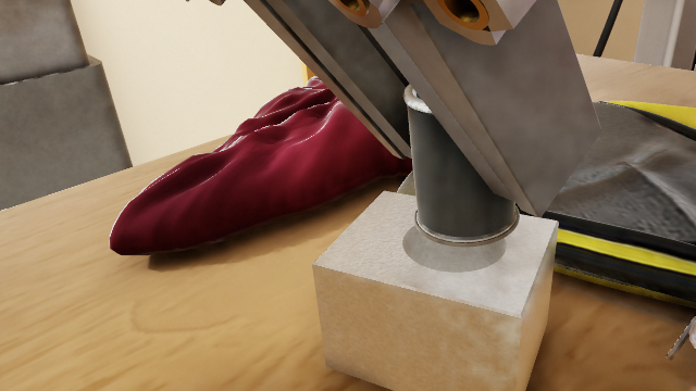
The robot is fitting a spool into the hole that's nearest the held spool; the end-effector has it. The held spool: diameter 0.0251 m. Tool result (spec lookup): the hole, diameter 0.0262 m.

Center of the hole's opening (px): (453, 242)
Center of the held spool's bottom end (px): (465, 216)
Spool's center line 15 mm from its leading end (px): (463, 162)
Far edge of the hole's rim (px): (454, 216)
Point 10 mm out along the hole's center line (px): (453, 208)
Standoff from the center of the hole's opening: 9.2 mm
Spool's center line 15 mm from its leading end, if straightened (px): (467, 160)
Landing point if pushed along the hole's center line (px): (465, 248)
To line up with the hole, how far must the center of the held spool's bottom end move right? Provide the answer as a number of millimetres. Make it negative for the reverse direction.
-2.9
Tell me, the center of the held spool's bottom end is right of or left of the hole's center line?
Right
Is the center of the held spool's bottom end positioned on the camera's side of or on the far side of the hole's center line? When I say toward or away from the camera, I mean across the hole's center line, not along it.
Camera's side
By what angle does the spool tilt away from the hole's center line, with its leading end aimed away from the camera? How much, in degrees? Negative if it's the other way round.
3
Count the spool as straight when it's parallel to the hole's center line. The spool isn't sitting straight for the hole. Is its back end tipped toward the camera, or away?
Toward
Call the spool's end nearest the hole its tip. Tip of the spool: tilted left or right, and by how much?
Right by 3°
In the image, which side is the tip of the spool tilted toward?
Right
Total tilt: 4°
